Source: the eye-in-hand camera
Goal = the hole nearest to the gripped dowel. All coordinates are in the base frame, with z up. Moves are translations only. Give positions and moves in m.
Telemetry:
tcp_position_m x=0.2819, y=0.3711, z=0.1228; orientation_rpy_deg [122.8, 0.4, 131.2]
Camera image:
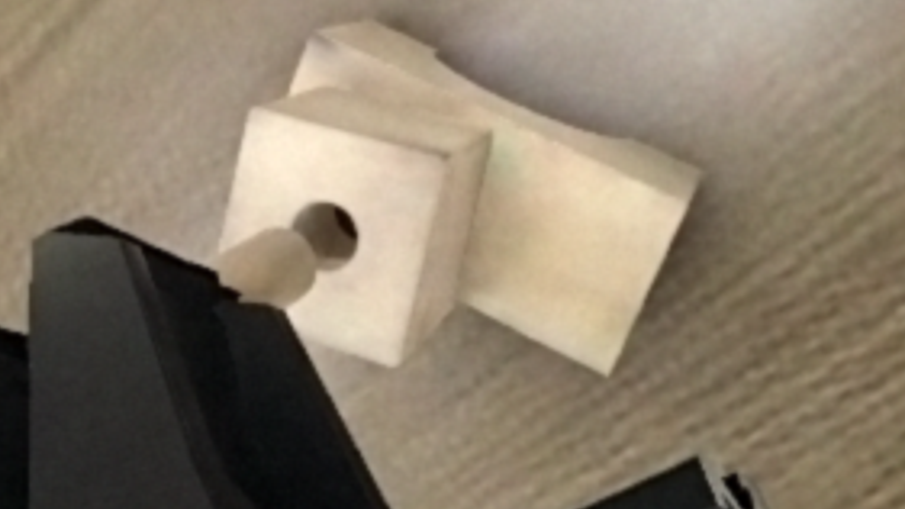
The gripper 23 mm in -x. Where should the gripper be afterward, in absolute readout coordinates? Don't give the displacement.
x=0.2589, y=0.3711, z=0.1228
